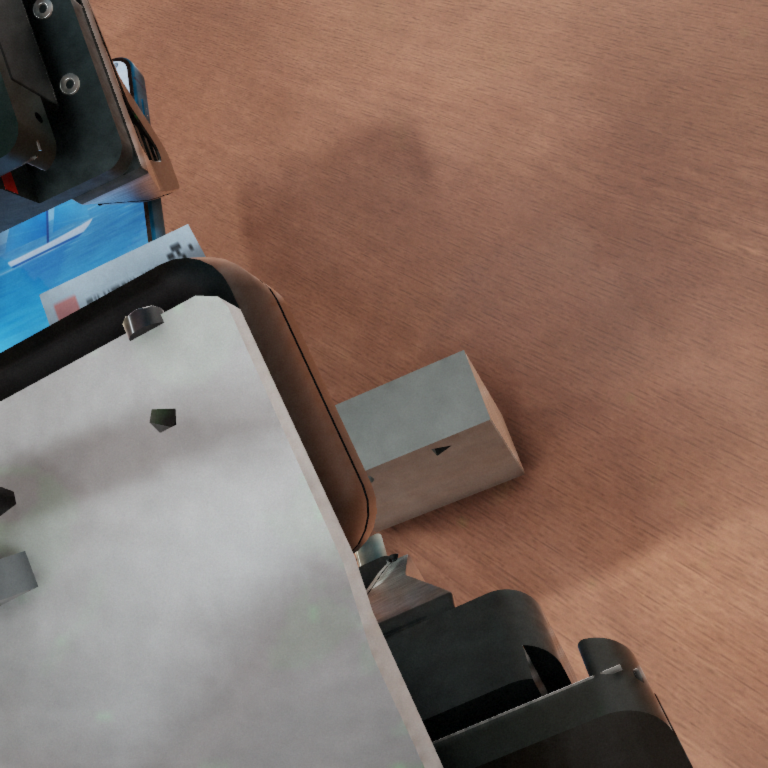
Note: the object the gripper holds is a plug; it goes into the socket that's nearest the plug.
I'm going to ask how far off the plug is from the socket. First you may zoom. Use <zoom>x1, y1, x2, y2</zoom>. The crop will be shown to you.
<zoom>270, 450, 410, 590</zoom>
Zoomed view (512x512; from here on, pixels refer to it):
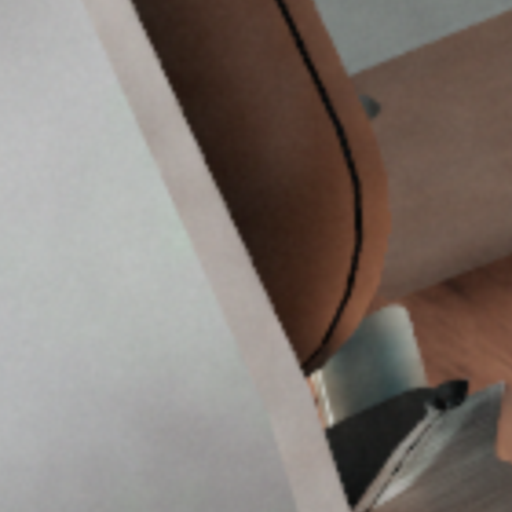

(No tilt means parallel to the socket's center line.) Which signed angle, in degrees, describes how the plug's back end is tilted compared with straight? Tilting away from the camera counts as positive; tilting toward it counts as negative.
-13°

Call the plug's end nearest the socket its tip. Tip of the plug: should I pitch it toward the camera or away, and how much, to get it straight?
Toward, 13°

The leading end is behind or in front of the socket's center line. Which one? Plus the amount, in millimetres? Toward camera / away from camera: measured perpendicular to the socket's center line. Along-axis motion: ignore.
2 mm behind

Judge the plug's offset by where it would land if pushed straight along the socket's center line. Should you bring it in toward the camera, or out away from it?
In toward the camera
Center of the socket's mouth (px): (305, 129)
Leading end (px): (355, 328)
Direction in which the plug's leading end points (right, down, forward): [-0.25, -0.72, 0.65]
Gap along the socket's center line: 15 mm
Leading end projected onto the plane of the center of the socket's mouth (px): (303, 141)
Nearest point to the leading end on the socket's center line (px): (357, 318)
